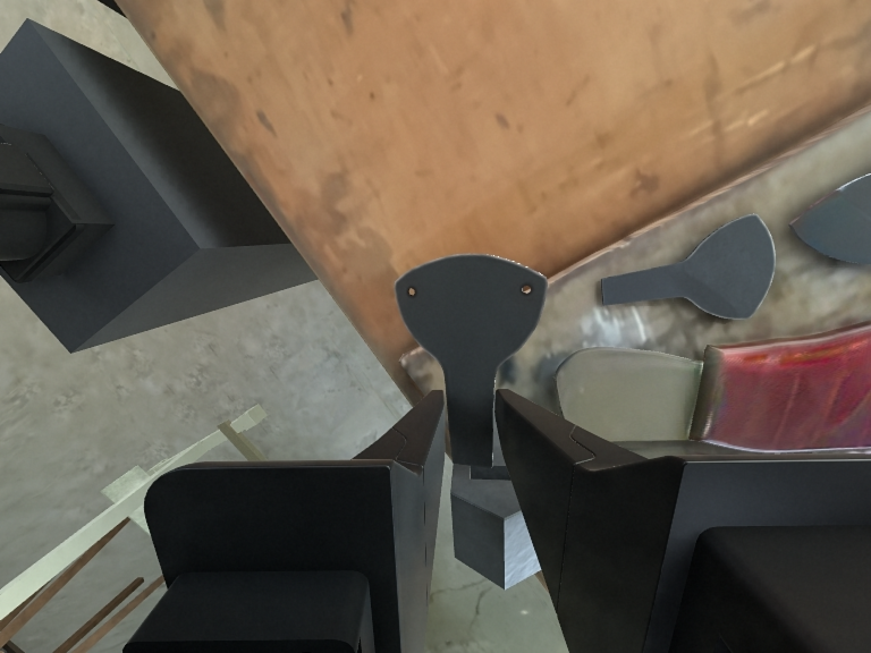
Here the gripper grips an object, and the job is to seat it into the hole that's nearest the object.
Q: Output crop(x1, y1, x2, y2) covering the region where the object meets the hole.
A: crop(390, 320, 650, 580)
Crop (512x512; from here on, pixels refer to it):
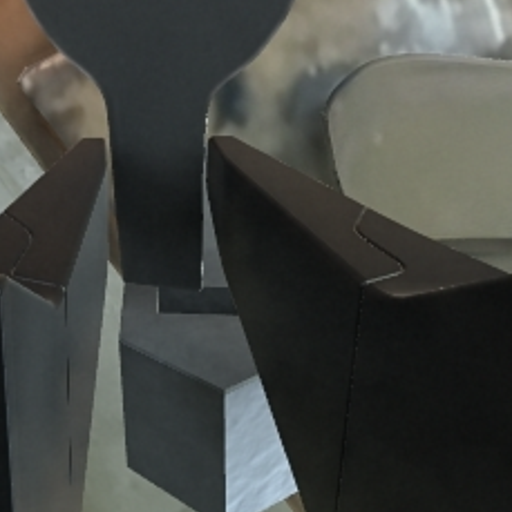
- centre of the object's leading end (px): (161, 285)
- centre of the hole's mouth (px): (215, 300)
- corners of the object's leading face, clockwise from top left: (123, 278), (202, 287), (201, 292), (122, 282)
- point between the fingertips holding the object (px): (148, 166)
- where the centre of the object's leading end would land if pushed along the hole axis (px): (162, 309)
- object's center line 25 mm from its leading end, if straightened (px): (156, 161)
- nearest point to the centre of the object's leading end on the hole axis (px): (215, 276)
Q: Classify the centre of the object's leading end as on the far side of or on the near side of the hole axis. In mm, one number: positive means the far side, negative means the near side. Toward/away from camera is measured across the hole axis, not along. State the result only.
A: -2.8
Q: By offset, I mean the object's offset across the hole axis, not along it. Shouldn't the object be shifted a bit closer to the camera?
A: No
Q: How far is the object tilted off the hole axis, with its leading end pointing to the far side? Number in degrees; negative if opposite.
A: -5
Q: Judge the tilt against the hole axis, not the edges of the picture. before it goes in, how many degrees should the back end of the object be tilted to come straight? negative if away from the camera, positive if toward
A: +5°
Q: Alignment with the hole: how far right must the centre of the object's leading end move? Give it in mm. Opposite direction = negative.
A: +9.6
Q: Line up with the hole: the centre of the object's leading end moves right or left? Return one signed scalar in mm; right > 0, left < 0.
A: +9.6
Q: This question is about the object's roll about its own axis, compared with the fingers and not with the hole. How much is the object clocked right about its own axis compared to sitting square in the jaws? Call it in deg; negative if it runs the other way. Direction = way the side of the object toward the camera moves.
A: -16
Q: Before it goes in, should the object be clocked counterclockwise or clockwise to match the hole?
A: counterclockwise
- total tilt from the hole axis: 5 deg
